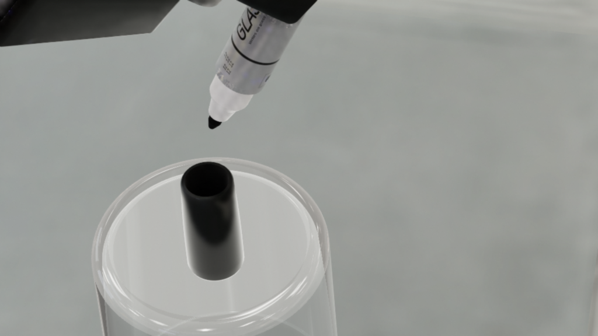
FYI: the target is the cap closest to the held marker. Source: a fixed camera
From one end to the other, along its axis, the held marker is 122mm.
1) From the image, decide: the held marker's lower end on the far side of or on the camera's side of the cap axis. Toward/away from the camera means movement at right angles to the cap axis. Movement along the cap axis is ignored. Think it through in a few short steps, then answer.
Lower end at (210, 127), cap at (206, 180)
Gap along the axis ≈ 13.9 mm
Pushed straight in, it lands at (214, 159)
Its miss has a component of 20.1 px away from the camera
Scale that way ≈ 2.41 px/mm
Offset = 20.1 / 2.41 = 8.3 mm
So: Far side
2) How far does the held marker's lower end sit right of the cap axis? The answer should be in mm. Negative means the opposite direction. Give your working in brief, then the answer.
Lower end at (210, 127), cap at (206, 180)
Gap along the axis ≈ 13.9 mm
Pushed straight in, it lands at (214, 159)
Its miss has a component of 9.9 px right
Scale that way ≈ 3.29 px/mm
Offset = 9.9 / 3.29 = 3.0 mm
So: 3.0
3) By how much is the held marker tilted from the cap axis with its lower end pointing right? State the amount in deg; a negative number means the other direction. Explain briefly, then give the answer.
Lower end at (210, 127)
30 mm back along its center line: (247, 61)
If it were straight, that would be at (203, 55)
The difference has a component of 43.6 px right
At about 3.46 px/mm, that's 43.6 / 3.46 = 12.6 mm
Its upper end leans asin(12.6 / 30) = 25° that way, so its lower end points left
So: -25
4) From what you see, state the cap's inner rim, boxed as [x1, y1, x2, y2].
[184, 164, 228, 196]
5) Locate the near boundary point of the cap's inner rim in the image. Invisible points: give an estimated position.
(208, 196)
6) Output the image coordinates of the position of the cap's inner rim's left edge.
(184, 182)
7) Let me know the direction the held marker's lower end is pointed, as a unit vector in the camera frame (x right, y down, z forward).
[-0.38, 0.63, 0.68]
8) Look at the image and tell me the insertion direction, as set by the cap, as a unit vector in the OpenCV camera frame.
[0.04, 0.68, 0.73]
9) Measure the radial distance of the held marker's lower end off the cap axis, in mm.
8.9 mm
